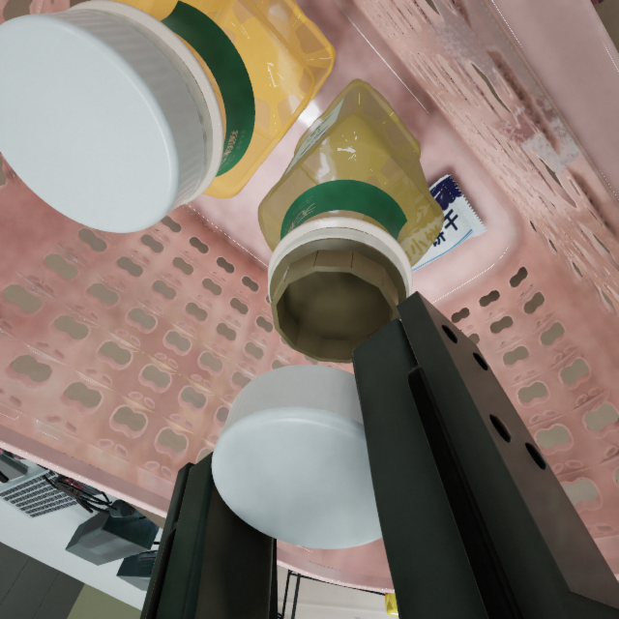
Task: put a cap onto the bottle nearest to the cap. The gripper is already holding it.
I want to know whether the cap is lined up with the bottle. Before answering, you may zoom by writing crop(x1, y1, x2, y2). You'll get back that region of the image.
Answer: crop(150, 220, 500, 570)
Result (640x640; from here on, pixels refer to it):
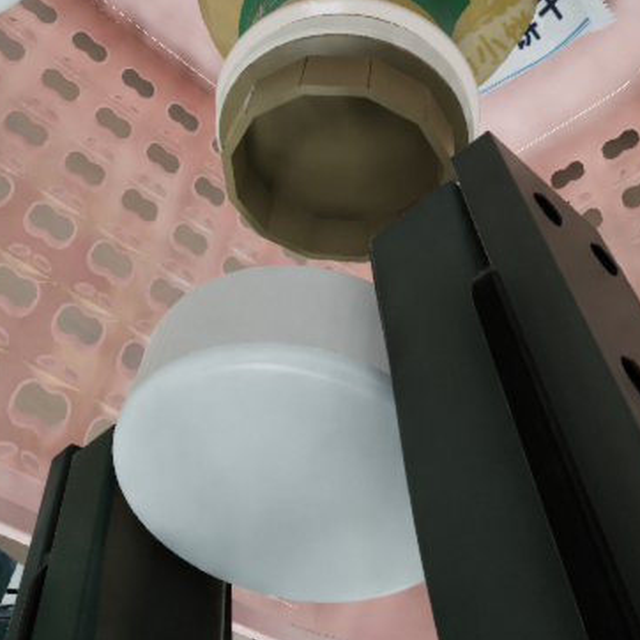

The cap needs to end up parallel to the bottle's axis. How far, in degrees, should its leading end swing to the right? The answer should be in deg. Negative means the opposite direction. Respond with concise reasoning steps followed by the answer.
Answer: Leading end at [304, 398]
10 mm back along its center line: [291, 472]
If it were straight, that would be at [292, 483]
The difference has a component of 2.4 px to the left
At about 9.49 px/mm, that's 2.4 / 9.49 = 0.3 mm
Its rear end leans asin(0.3 / 10) = 2° that way, so its leading end points to the right
=> -2

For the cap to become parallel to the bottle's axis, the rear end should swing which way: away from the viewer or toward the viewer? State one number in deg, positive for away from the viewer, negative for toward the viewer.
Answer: 12

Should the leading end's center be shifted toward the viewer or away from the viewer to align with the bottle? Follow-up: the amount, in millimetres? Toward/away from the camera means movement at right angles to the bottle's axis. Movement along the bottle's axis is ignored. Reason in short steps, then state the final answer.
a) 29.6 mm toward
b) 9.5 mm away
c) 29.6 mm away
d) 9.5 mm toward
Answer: Leading end at [304, 398], bottle at [335, 184]
Gap along the axis ≈ 27.9 mm
Pushed straight on, it lands at [327, 230]
Its miss has a component of 46.8 px away from the viewer
Scale that way ≈ 4.94 px/mm
Offset = 46.8 / 4.94 = 9.5 mm
=> d

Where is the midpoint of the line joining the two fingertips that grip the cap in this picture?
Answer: [287, 349]

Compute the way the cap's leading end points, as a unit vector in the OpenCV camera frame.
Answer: [0.15, -0.45, 0.88]

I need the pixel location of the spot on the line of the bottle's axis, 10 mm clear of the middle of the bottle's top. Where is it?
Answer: [328, 234]

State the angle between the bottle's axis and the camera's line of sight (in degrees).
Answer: 42°

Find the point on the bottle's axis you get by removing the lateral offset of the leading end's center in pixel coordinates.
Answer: [312, 352]
